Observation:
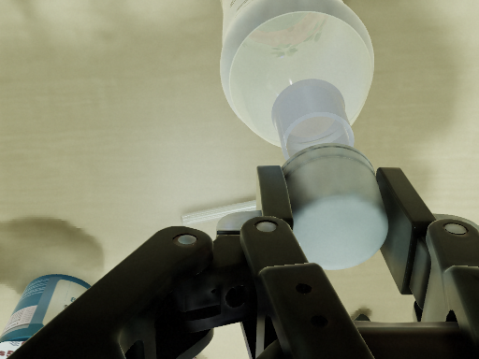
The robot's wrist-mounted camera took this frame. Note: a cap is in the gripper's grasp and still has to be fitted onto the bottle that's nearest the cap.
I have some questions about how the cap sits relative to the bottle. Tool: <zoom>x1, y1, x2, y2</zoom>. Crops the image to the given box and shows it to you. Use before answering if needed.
<zoom>240, 60, 450, 270</zoom>
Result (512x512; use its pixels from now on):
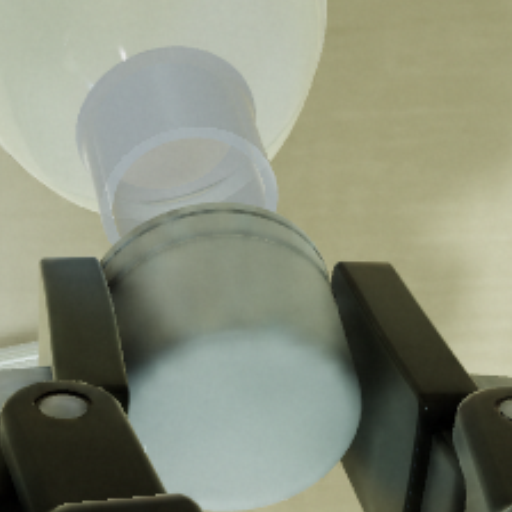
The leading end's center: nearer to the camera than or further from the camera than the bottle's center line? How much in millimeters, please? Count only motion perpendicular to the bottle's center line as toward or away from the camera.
2.9 mm further
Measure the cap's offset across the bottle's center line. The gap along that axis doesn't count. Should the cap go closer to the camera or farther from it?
Closer
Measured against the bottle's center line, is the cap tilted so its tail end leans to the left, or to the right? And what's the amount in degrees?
2° left
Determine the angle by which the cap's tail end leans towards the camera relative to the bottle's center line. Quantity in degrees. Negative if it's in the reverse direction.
-1
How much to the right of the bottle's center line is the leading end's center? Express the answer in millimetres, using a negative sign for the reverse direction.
-1.5
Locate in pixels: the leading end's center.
(204, 301)
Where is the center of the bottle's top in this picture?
(189, 205)
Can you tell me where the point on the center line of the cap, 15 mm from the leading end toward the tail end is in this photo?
(221, 374)
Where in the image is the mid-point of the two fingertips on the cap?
(207, 328)
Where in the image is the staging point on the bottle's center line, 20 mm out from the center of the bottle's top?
(213, 286)
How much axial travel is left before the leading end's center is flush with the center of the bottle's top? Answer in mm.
18.6 mm
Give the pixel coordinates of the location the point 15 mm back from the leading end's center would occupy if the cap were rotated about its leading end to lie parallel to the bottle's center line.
(224, 372)
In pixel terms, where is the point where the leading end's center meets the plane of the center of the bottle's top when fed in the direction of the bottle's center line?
(184, 225)
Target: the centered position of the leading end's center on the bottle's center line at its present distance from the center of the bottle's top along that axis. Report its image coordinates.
(211, 280)
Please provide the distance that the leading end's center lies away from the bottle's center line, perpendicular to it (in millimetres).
3.3
